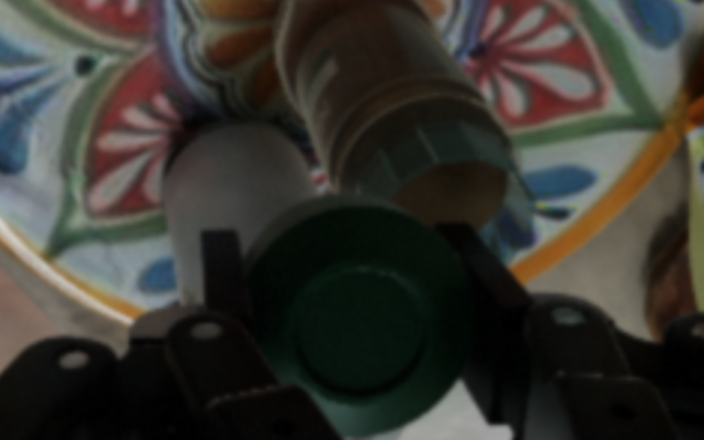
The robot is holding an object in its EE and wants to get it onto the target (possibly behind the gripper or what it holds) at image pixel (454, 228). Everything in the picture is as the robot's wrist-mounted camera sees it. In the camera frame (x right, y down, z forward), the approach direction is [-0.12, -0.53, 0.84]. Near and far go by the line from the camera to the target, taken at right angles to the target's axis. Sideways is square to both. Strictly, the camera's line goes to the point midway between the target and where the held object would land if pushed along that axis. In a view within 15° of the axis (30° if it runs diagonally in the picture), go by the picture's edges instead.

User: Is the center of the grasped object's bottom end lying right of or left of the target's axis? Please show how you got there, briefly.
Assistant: Leading end at (342, 298), target at (454, 228)
Gap along the axis ≈ 15.6 mm
Pushed straight on, it lands at (325, 247)
Its miss has a component of 125.1 px left
Scale that way ≈ 5.01 px/mm
Offset = 125.1 / 5.01 = 25.0 mm
=> left

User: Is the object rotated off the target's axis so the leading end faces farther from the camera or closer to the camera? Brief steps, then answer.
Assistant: If it were straight, the object would be seen about 43° from end-on
It's seen about 20° from end-on
Its back end leans 43 - 20 = 23° closer to the camera, so its leading end points farther from the camera
=> farther
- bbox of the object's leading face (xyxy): [234, 192, 448, 399]
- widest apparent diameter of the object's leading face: 216 px
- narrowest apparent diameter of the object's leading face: 204 px
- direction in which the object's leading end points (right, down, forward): [-0.06, -0.17, 0.98]
